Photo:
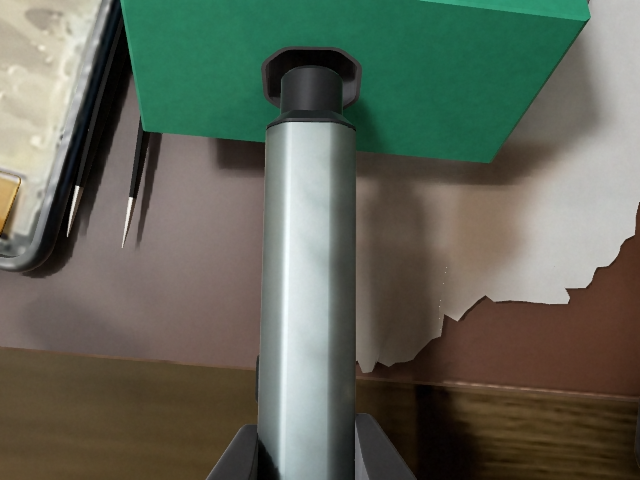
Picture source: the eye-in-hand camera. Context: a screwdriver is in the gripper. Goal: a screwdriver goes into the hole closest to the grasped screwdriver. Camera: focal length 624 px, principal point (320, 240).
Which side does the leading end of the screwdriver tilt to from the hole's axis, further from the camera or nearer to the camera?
nearer
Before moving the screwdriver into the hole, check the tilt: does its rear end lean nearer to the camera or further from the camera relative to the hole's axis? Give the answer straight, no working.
further
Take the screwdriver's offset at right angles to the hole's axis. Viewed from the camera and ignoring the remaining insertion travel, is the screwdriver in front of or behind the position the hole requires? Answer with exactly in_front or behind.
in_front
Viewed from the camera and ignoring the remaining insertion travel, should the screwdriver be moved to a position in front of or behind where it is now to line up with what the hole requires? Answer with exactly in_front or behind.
behind
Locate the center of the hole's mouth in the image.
(311, 82)
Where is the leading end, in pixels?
(312, 76)
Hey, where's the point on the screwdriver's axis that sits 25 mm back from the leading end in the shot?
(310, 204)
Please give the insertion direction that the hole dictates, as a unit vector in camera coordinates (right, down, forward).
[0.01, -0.89, 0.46]
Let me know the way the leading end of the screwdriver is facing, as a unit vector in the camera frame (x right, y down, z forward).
[0.01, -0.98, 0.18]
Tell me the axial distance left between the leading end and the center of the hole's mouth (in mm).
3.3
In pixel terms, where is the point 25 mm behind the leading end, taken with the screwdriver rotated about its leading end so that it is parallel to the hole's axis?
(309, 188)
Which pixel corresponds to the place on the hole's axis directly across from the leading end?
(311, 95)
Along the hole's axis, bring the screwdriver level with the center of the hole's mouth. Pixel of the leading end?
(312, 63)
